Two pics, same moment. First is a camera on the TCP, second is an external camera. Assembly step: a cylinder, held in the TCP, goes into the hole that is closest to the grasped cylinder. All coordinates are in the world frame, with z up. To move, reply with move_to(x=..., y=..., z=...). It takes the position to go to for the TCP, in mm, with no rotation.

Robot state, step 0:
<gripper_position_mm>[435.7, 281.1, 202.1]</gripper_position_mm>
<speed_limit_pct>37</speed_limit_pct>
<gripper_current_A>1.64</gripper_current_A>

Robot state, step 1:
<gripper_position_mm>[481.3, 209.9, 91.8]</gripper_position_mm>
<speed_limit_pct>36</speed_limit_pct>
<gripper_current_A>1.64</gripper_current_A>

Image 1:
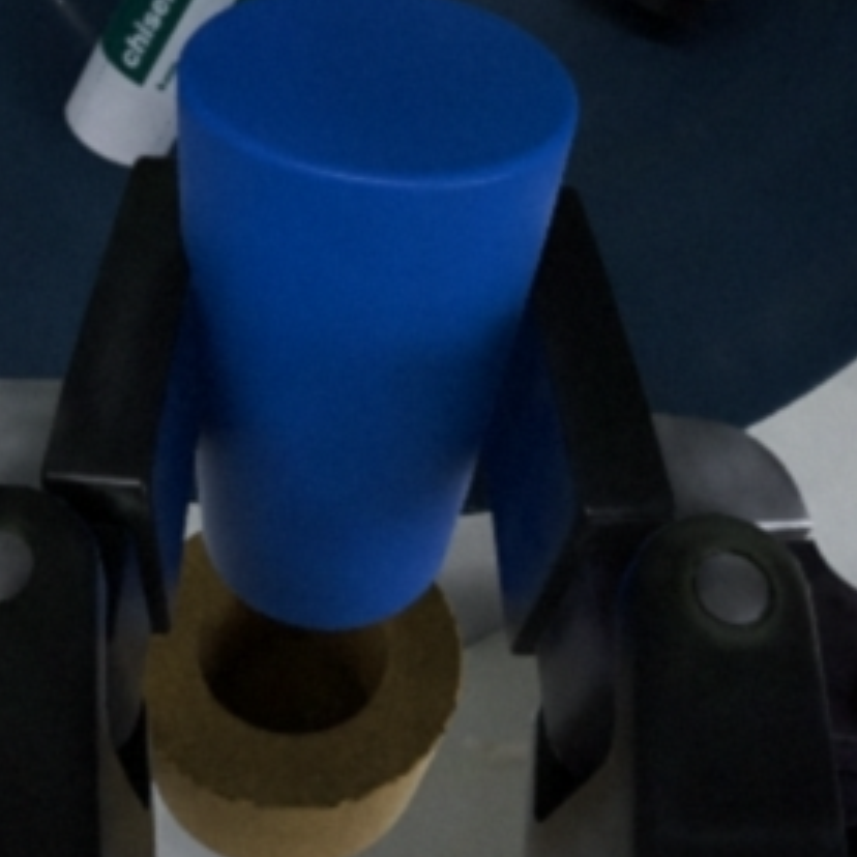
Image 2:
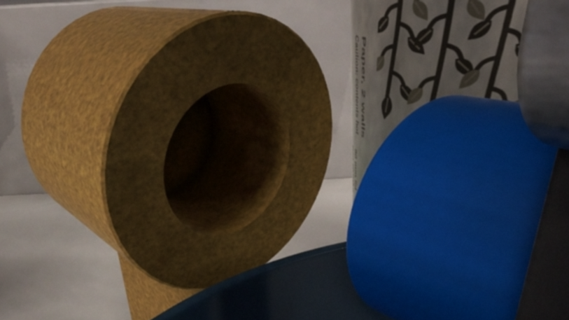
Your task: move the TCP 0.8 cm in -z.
move_to(x=481.3, y=209.9, z=83.8)
